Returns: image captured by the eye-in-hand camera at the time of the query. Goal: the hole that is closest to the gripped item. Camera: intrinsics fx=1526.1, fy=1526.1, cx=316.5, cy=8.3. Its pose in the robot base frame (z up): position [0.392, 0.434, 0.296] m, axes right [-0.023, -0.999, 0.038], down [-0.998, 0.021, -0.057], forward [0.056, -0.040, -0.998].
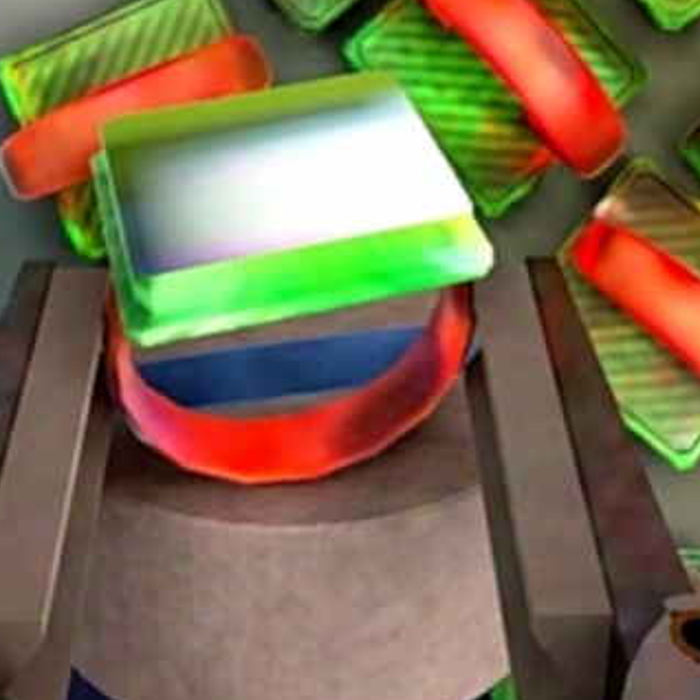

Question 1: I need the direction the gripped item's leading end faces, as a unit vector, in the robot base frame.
[-0.87, -0.07, -0.49]

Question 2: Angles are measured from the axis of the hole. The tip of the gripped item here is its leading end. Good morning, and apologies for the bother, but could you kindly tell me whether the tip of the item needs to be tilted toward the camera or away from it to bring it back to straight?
Toward

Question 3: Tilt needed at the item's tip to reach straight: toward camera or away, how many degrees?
Toward, 9.3°

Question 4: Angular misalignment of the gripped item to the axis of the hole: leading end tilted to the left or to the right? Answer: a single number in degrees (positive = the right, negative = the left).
3.9

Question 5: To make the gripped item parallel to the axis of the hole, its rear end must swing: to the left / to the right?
right

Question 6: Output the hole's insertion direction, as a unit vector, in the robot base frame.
[-0.94, 0.00, -0.34]

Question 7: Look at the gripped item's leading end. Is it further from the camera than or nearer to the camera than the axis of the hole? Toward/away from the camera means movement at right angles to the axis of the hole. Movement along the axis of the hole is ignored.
nearer

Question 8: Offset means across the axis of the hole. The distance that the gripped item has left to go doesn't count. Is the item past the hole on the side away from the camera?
No

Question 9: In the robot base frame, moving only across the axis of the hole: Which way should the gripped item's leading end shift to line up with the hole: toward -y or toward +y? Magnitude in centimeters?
+y, 0.1 cm

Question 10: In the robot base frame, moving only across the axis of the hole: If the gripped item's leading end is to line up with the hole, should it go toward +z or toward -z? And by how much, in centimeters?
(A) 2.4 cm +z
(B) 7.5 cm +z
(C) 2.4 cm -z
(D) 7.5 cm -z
C
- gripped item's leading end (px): (304, 455)
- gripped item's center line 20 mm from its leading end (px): (292, 340)
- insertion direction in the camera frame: [0.01, 0.96, 0.29]
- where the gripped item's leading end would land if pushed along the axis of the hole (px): (304, 462)
